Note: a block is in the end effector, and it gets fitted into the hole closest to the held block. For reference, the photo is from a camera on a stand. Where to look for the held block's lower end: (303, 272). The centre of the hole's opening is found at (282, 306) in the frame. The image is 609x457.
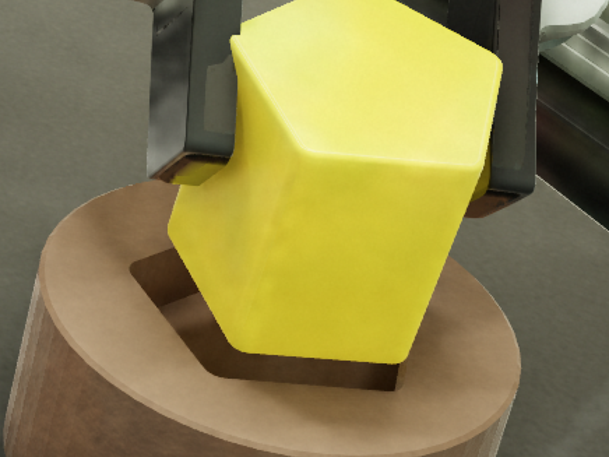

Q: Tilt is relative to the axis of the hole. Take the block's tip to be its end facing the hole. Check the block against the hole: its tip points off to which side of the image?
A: Left
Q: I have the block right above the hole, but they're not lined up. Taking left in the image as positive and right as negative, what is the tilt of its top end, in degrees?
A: -3°
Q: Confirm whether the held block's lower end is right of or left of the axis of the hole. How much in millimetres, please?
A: 1.6 mm right
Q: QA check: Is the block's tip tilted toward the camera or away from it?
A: The tip is tilted 12° away from the camera.
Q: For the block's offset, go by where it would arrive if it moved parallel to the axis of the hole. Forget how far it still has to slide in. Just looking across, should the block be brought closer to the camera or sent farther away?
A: farther away
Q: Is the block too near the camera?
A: Yes
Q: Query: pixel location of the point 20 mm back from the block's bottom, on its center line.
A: (337, 175)
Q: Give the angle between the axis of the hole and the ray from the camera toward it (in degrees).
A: 58
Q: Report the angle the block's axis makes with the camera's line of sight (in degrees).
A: 47
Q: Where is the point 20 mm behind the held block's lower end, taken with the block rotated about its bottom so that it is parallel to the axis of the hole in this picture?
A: (334, 158)
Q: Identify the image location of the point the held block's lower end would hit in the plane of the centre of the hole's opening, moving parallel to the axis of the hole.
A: (291, 316)
